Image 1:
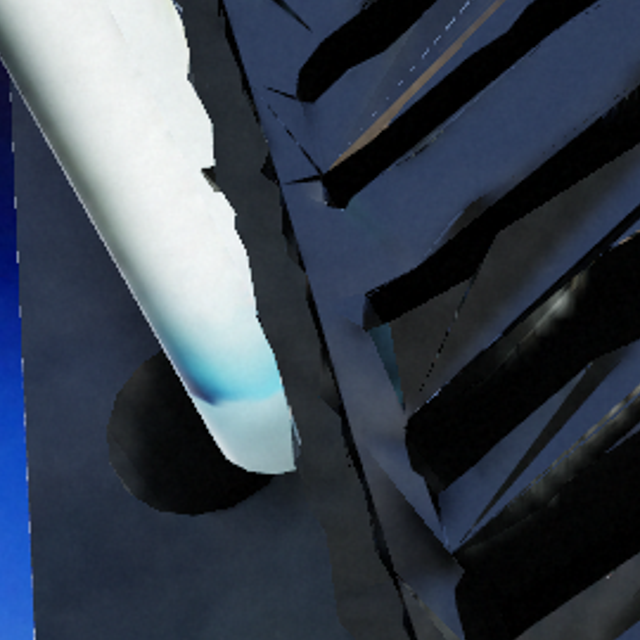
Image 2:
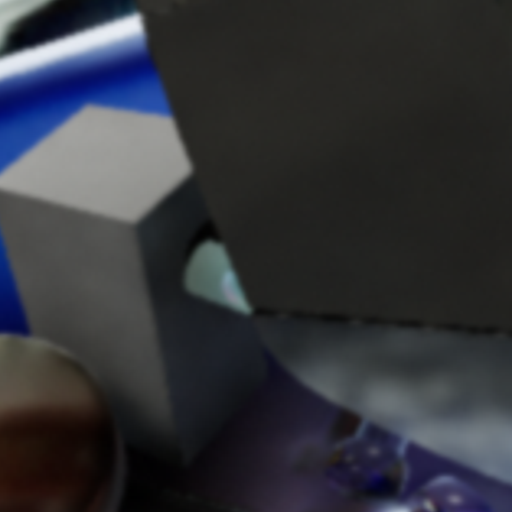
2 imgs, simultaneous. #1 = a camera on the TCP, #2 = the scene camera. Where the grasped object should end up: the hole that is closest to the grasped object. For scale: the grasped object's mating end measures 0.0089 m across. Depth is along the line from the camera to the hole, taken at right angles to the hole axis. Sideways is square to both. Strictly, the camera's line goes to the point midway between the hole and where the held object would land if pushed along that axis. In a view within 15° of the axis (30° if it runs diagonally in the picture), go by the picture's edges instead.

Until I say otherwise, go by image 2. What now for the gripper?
Swing the grasped object's back end 3.3° toward the top of the picture and 3.2° toward the viewer, pivoting on its leading end. Move the grasped object 2.3 mm toward the top of the picture and 5.8 mm away from the viewer. Then guide it straight in.
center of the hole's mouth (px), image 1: (201, 421)
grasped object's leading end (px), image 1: (280, 411)
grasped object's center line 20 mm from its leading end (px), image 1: (179, 212)
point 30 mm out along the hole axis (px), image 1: (32, 152)
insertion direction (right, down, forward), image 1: [0.36, 0.63, 0.69]
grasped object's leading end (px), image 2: (200, 267)
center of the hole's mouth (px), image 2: (208, 254)
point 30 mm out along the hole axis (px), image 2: (397, 304)
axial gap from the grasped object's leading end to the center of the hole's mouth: 2.7 mm
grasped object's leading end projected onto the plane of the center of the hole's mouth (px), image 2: (186, 262)
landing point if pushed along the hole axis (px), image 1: (291, 432)
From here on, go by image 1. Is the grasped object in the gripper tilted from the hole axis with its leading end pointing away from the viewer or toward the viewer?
toward
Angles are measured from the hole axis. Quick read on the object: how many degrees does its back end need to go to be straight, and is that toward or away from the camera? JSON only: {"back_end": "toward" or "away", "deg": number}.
{"back_end": "toward", "deg": 4.3}
